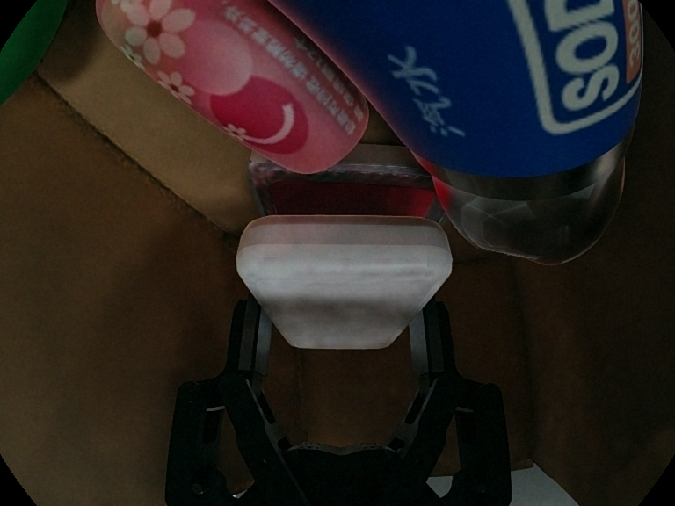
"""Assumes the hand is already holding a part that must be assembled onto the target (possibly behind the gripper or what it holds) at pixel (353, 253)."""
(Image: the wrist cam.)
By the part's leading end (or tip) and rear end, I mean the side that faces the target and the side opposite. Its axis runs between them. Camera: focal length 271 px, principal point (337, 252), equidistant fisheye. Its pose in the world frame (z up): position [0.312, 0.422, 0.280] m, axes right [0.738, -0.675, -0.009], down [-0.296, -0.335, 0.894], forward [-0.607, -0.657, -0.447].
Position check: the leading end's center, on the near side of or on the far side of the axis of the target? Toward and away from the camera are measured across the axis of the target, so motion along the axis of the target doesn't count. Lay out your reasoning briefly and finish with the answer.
Leading end at (341, 283), target at (353, 253)
Gap along the axis ≈ 21.8 mm
Pushed straight on, it lands at (341, 242)
Its miss has a component of 10.9 px to the near side
Scale that way ≈ 0.89 px/mm
Offset = 10.9 / 0.89 = 12.2 mm
Answer: Near side
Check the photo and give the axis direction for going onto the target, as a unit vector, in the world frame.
[0.00, 0.00, -1.00]
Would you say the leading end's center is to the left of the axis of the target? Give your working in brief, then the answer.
Leading end at (341, 283), target at (353, 253)
Gap along the axis ≈ 21.8 mm
Pushed straight on, it lands at (341, 242)
Its miss has a component of 12.2 px left
Scale that way ≈ 1.93 px/mm
Offset = 12.2 / 1.93 = 6.3 mm
Answer: Yes
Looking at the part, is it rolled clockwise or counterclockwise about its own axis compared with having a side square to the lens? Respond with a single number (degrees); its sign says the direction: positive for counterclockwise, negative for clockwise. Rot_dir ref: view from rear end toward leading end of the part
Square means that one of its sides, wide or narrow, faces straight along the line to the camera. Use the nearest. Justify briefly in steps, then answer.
Across its leading end, its midline runs from (276, 282) to (404, 284)
Square to the camera, that would run from (277, 283) to (405, 283)
So it's rolled about 1° clockwise
Answer: -1
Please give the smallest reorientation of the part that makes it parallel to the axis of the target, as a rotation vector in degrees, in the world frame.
[4, -3, 0]
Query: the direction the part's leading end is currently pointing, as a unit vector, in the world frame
[-0.06, -0.06, -1.00]
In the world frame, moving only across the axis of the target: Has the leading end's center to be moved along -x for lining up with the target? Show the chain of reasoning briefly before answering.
Move right ≈ 6.3 mm, along [0.76, -0.65, 0.00]
Move to the far side ≈ 12.3 mm, along [-0.65, -0.76, 0.00]
x: 6.3 × 0.76 + 12.3 × -0.65 = -3.2 mm
Answer: Yes
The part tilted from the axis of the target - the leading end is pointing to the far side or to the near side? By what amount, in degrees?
5° to the far side
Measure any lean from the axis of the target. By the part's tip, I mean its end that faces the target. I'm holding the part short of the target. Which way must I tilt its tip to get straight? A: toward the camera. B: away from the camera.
A
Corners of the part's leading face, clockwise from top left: (248, 210), (440, 214), (386, 317), (291, 316)
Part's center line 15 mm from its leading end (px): (341, 314)
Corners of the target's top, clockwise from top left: (242, 170), (477, 178), (402, 291), (291, 290)
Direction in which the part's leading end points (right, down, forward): [0.01, -0.85, 0.52]
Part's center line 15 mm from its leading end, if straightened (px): (341, 315)
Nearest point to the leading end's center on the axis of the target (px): (354, 292)
